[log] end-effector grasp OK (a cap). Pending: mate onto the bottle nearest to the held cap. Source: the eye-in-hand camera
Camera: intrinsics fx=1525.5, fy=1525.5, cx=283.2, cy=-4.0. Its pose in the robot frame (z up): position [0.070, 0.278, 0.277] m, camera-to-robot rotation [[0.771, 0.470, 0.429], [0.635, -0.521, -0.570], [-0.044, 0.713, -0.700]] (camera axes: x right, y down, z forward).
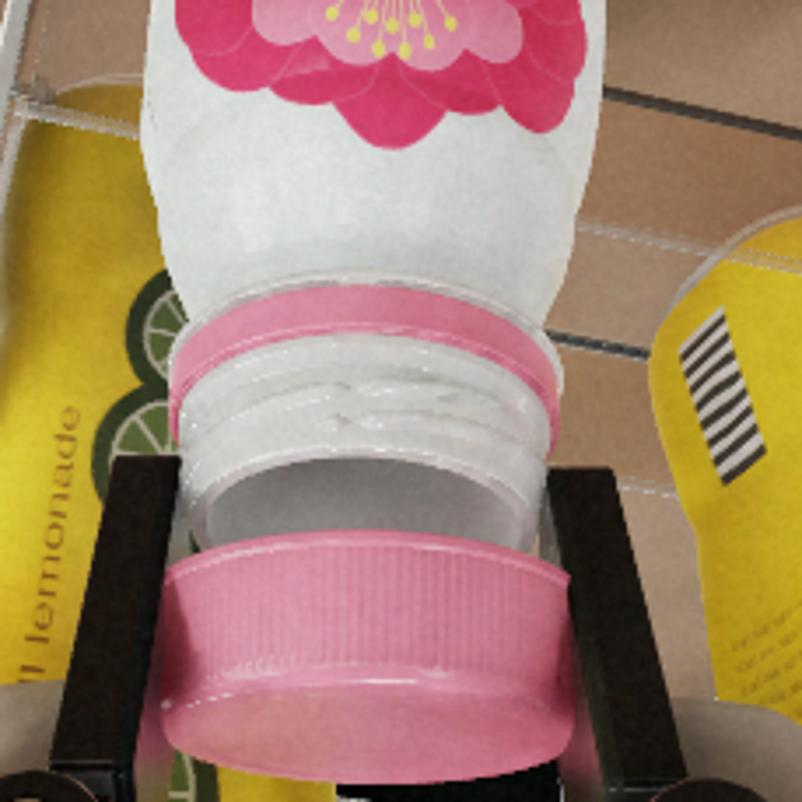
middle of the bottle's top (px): [362, 533]
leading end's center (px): [365, 603]
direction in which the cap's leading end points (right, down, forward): [0.02, -0.78, 0.62]
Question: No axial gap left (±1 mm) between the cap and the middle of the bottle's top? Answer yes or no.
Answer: no
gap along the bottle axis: 7 mm
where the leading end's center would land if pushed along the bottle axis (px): [366, 533]
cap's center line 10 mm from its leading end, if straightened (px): [365, 713]
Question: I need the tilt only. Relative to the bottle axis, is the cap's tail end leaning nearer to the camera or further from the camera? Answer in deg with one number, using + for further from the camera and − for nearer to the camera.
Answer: 6
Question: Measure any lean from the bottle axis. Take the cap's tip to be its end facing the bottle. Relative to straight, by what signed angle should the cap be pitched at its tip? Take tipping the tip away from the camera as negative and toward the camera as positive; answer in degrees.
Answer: -6°
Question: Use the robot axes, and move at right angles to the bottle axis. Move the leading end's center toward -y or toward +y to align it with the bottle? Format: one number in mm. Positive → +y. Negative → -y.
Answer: 0
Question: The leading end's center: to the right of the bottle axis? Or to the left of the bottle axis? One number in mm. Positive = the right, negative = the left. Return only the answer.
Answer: 0
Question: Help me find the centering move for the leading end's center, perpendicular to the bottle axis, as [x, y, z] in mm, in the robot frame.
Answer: [-0.3, -0.3, 0.0]
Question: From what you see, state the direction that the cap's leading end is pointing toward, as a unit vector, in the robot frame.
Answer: [-0.08, 0.07, -0.99]
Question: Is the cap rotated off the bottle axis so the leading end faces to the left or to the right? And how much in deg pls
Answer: 1 degree left
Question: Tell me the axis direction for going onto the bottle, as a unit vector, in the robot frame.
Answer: [0.00, 0.00, -1.00]
